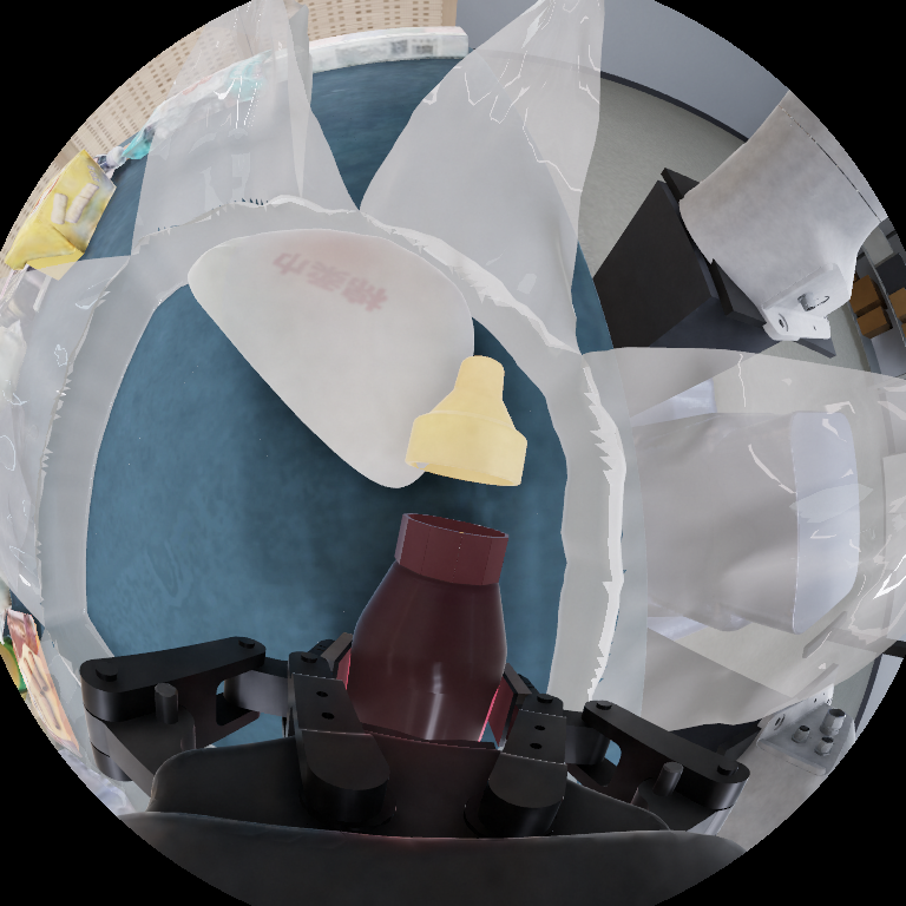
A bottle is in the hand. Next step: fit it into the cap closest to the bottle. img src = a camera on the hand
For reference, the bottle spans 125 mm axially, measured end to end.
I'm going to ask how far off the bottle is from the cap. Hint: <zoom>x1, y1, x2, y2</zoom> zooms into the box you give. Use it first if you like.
<zoom>270, 390, 660, 780</zoom>
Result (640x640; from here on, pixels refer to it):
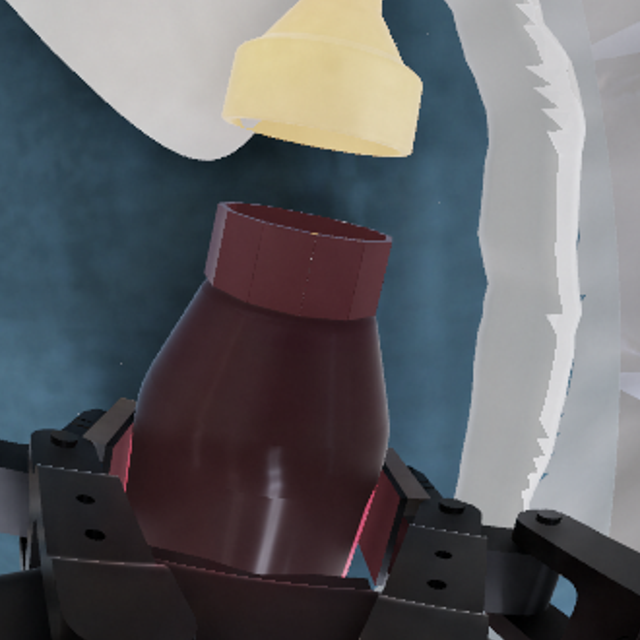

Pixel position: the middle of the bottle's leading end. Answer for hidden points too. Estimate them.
[306, 221]

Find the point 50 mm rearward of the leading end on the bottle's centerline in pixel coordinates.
[260, 432]

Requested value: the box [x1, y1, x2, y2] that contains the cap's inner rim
[232, 118, 401, 155]

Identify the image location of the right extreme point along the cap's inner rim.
[400, 154]

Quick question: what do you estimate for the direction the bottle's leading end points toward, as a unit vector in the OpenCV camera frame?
[0.21, -0.97, 0.10]

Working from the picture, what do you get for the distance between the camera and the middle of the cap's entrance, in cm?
12.5 cm

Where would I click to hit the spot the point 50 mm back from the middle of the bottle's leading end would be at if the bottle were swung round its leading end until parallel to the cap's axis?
[261, 438]

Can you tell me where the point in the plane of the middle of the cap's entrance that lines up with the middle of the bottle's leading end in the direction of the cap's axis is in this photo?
[323, 136]

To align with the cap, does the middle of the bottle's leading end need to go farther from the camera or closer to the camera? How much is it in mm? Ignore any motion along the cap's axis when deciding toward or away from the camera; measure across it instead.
Hard to tell from this view: probably between 4.0 mm farther and 22.0 mm farther. A closer look or another angle would help.

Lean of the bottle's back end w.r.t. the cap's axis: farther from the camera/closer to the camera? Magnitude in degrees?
Farther, 3°

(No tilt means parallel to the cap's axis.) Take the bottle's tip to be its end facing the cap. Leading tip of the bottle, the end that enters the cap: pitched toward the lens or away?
Toward the lens

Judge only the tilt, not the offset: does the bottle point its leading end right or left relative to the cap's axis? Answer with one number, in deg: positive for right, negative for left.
+1
